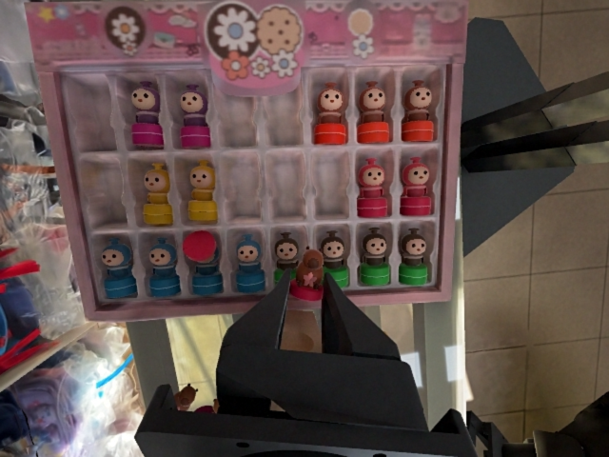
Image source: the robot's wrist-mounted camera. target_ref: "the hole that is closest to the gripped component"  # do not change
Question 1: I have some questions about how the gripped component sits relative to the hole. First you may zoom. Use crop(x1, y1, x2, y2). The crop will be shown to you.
crop(210, 210, 400, 400)
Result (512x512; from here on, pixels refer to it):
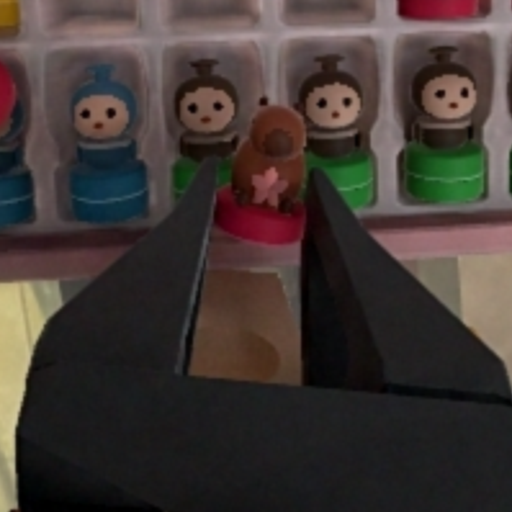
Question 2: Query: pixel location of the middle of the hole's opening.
[227, 354]
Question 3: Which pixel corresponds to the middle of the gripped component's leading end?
[256, 224]
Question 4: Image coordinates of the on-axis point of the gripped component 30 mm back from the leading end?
[281, 105]
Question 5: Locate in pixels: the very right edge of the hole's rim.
[280, 362]
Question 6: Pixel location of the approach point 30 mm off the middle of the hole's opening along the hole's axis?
[242, 241]
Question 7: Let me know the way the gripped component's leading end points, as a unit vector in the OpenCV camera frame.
[-0.19, 0.97, 0.17]
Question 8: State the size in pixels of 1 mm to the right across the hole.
4.0
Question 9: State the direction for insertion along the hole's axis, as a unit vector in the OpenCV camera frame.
[-0.12, 0.98, 0.15]
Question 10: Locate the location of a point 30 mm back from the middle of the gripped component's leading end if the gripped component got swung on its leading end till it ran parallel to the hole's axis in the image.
[272, 103]
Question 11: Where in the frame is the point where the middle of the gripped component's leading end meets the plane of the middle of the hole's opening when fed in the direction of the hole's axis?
[238, 361]
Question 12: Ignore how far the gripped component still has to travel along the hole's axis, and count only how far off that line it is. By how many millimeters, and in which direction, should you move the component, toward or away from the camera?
2.5 mm away from the camera
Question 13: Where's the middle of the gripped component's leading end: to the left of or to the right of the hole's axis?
Right
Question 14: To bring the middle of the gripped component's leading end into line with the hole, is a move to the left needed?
Yes
